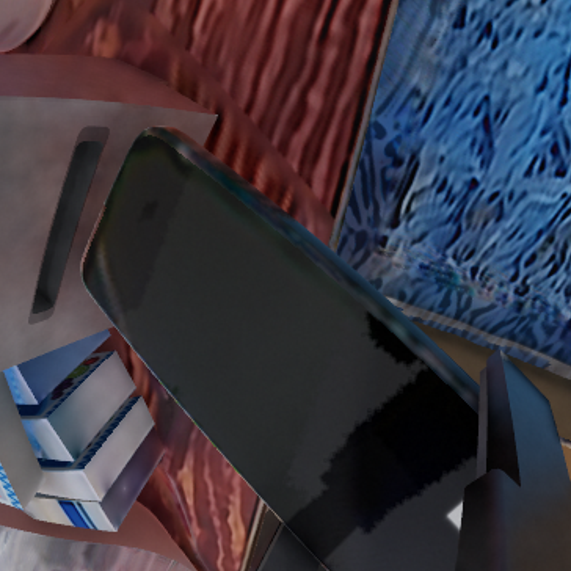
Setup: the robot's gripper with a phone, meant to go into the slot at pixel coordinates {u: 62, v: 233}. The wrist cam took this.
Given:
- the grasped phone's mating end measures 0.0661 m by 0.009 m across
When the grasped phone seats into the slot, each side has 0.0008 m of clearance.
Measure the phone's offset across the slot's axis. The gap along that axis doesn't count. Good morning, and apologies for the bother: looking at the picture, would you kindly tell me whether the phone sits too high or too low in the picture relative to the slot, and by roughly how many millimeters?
Too high, by 18.5 mm
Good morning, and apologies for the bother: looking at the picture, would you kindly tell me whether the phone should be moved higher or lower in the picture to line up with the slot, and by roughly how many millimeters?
Lower, by 18.5 mm
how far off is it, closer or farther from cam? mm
closer, 4.1 mm
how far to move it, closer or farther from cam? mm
farther, 4.1 mm
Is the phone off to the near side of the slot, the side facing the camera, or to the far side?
near
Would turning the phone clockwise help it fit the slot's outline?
Yes.
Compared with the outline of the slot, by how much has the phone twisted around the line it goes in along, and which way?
Anticlockwise, 2°.
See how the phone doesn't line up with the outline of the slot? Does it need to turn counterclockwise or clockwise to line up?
clockwise
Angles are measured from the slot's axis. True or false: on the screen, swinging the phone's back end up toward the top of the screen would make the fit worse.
False
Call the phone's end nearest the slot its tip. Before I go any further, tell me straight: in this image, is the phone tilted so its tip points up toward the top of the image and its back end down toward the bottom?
Yes
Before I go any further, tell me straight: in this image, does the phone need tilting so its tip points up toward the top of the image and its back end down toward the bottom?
No
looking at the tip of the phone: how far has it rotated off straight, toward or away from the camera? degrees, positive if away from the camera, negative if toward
-5°
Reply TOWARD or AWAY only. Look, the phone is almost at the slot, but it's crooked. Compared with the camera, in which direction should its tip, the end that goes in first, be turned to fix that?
AWAY
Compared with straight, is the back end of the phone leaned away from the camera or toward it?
Away from the camera
